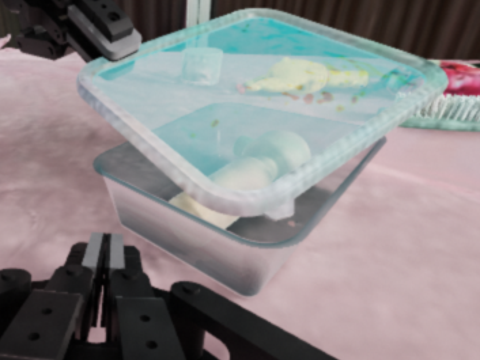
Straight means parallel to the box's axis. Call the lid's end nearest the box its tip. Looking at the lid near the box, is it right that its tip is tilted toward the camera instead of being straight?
No
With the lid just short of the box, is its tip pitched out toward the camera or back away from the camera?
Back away from the camera
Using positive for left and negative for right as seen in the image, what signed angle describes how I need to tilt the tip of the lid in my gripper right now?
-7°
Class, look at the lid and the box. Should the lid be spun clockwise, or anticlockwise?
anticlockwise
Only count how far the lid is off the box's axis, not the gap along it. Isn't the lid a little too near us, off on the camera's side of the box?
Yes
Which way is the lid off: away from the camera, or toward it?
toward
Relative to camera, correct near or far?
Far
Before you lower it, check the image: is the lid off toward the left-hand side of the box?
No
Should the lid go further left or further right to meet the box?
left
